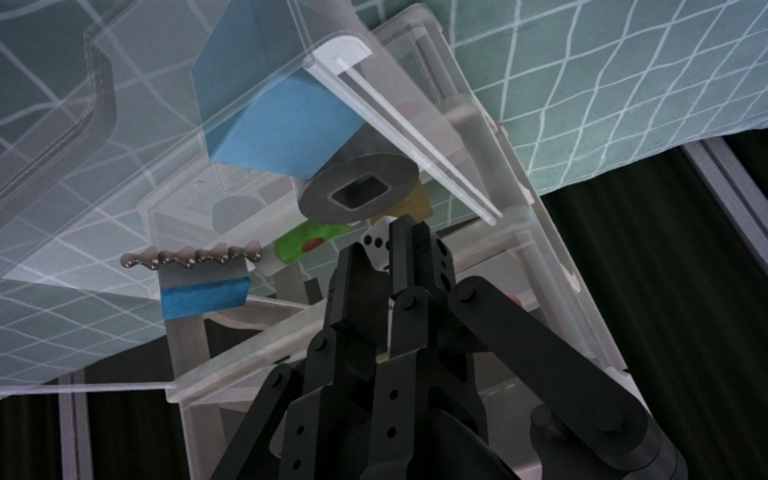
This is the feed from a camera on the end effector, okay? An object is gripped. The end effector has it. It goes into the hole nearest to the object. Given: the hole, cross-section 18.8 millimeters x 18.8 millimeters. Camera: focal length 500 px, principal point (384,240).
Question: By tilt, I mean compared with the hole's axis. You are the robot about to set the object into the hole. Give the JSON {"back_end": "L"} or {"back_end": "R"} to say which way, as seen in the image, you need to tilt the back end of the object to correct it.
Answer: {"back_end": "L"}
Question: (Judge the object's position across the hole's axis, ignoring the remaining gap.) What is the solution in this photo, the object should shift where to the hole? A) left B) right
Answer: A
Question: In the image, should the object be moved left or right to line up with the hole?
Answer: Left
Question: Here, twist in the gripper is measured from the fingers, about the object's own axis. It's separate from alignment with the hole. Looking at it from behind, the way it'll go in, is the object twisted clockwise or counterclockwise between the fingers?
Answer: counterclockwise
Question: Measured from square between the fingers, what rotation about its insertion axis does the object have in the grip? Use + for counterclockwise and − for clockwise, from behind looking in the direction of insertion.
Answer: 8°
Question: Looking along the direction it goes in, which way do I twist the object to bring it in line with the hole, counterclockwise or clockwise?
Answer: Twist it 15° clockwise.
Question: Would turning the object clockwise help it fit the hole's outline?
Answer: Yes.
